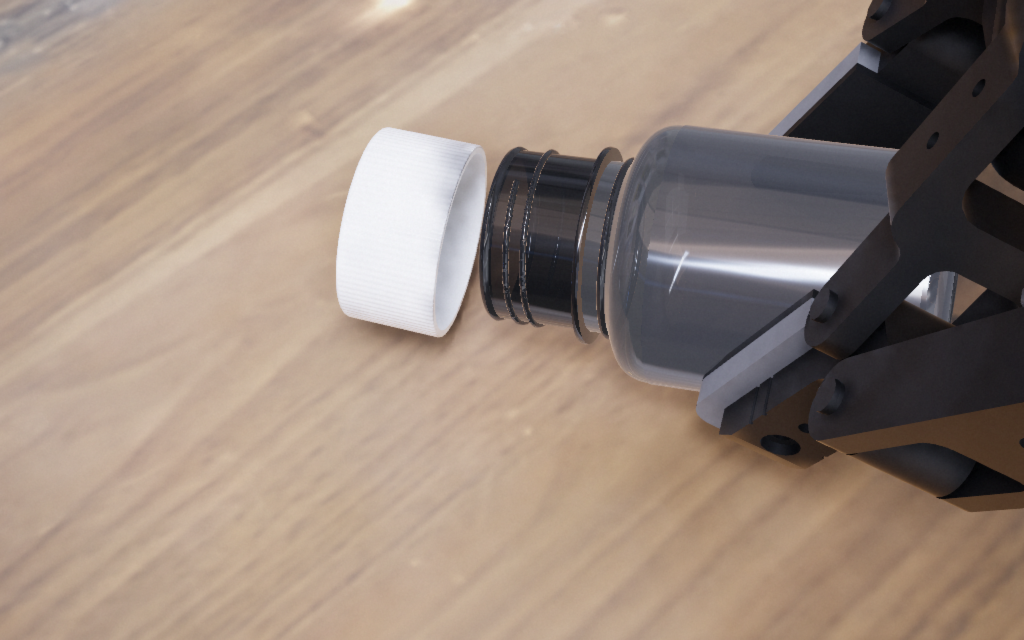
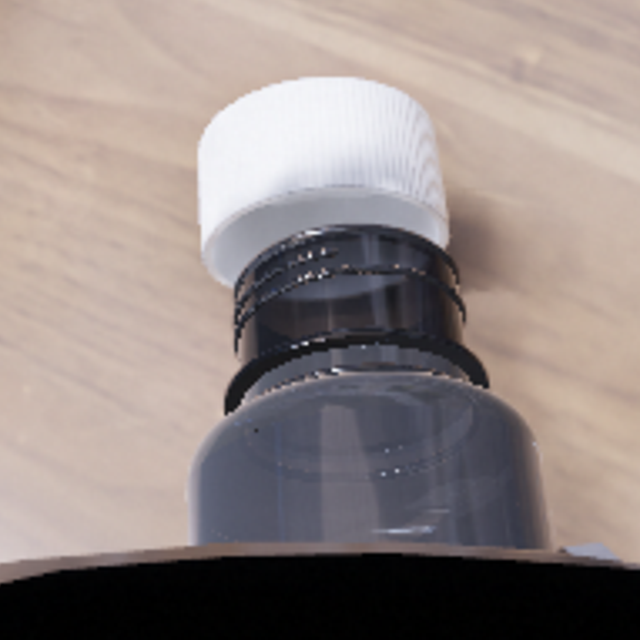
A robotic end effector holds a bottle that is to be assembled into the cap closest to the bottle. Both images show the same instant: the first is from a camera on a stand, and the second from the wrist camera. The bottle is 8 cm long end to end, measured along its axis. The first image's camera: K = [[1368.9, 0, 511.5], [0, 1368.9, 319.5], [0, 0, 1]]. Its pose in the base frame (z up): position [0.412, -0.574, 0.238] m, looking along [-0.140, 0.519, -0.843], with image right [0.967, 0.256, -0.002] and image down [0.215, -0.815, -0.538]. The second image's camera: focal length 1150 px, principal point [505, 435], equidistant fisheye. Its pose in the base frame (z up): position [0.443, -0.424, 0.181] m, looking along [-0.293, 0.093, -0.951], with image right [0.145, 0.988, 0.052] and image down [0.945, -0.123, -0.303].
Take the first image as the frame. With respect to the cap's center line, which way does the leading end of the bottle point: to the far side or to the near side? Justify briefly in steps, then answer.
If it were straight, the bottle would be seen about 81° from end-on
It's seen about 74° from end-on
Its tail end leans 81 - 74 = 7° to the near side, so its leading end points to the far side
So: far side
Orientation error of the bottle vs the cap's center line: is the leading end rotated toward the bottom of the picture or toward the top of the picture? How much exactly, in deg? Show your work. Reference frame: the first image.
Leading end at [504, 233]
50 mm back along its center line: [774, 268]
If it were straight, that would be at [771, 289]
The difference has a component of 20.7 px toward the top of the picture
At about 5.61 px/mm, that's 20.7 / 5.61 = 3.7 mm
Its tail end leans asin(3.7 / 50) = 4° that way, so its leading end points toward the bottom of the picture
So: down, 4°
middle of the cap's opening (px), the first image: [460, 241]
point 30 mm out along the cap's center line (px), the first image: [617, 275]
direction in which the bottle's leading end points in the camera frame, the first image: [-0.95, -0.14, 0.27]
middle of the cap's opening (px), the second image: [326, 248]
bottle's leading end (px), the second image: [346, 288]
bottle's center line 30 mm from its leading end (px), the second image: [364, 479]
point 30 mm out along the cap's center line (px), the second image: [345, 442]
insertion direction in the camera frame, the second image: [-0.15, -0.94, 0.30]
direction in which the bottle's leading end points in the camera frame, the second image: [-0.14, -0.89, 0.43]
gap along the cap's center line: 7.8 mm
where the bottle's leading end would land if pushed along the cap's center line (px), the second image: [342, 240]
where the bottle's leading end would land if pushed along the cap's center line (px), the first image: [464, 224]
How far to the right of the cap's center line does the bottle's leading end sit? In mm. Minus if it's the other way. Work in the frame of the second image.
2.4
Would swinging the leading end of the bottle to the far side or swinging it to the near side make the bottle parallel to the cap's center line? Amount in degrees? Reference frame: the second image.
near side, 8°
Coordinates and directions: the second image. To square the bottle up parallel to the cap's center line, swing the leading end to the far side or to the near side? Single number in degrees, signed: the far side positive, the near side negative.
-8
